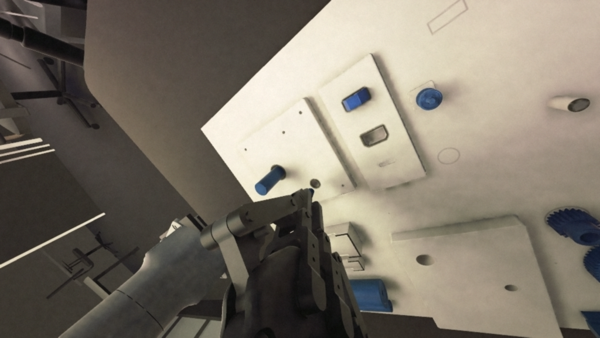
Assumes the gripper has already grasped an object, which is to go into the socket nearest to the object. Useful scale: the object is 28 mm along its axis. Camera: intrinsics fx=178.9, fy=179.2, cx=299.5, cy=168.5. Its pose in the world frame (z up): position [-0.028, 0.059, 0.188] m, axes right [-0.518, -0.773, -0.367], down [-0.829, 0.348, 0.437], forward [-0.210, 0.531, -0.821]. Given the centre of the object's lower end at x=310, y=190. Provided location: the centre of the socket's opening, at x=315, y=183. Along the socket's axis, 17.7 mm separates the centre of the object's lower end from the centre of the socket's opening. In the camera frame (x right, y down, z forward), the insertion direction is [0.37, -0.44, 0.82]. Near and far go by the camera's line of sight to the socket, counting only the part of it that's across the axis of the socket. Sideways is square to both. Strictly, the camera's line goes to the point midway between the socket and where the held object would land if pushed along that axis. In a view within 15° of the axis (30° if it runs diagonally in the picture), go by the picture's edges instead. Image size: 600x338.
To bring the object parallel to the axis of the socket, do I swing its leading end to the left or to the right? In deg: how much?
Unclear from this view: somewhere between 12 degrees left and 46 degrees right. I'd look again from closer, or from another side.

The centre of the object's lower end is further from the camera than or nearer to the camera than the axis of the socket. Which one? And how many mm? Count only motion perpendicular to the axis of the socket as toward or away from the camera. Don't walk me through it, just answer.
1.7 mm nearer

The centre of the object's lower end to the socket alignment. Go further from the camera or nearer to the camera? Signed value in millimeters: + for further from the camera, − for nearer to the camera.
1.7

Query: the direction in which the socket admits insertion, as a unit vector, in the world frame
[0.00, 0.00, -1.00]

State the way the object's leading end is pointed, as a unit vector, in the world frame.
[0.08, 0.07, -0.99]

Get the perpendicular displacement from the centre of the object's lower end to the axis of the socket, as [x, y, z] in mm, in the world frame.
[-1.0, 1.4, 0.0]
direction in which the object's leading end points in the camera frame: [0.27, -0.47, 0.84]
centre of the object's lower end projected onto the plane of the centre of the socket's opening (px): x=315, y=182
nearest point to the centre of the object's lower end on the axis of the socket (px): x=310, y=192
